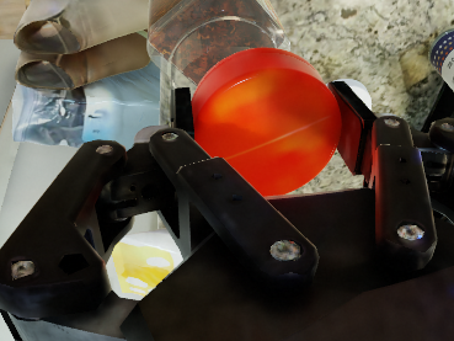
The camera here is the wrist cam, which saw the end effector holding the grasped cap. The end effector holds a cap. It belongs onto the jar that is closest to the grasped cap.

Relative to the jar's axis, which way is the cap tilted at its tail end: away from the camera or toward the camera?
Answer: toward
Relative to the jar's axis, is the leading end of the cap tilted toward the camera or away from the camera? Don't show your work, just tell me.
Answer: away
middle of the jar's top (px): (231, 96)
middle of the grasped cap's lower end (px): (259, 112)
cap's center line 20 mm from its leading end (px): (269, 138)
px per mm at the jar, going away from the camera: 1.8
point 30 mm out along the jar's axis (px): (242, 146)
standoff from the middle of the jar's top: 1.40 cm
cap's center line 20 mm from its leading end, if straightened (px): (270, 148)
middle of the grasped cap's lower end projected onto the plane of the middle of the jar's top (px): (253, 90)
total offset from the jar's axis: 0.96 cm
